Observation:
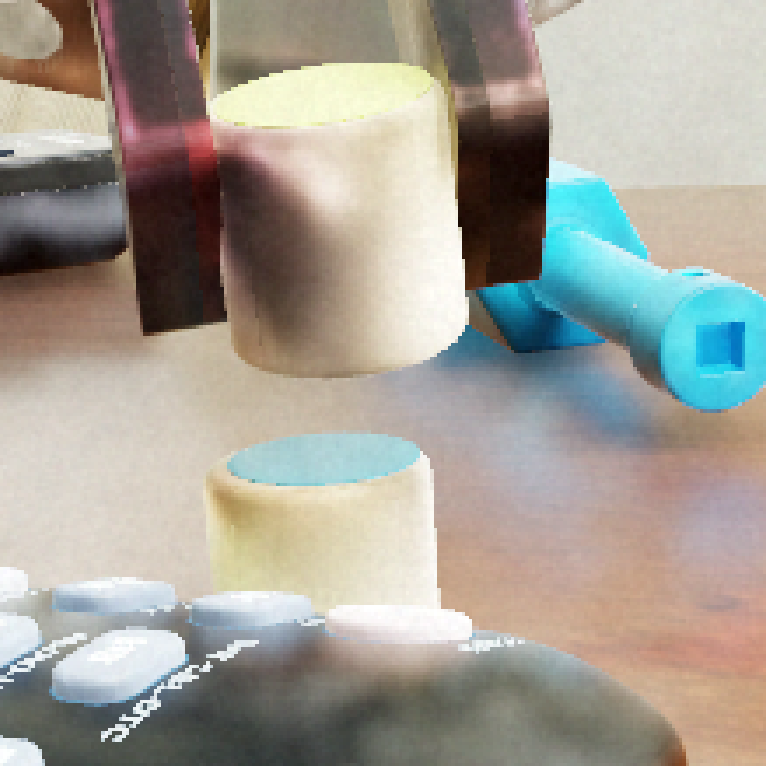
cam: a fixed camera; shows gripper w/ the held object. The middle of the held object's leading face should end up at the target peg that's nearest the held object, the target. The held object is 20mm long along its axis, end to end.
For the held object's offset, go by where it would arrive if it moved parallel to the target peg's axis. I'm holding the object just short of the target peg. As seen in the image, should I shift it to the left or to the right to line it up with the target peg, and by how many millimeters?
To the left, 3.4 mm
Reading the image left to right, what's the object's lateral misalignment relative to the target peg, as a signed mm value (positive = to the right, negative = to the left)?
+3.4 mm
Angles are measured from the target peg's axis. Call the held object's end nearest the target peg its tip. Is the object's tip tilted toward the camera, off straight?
No.
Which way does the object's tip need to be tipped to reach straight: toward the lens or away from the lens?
Toward the lens, by 9°.
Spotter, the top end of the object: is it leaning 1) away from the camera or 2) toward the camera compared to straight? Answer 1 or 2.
2
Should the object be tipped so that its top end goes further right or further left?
right
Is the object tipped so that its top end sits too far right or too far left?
left
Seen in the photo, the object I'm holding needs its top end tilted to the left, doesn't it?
No
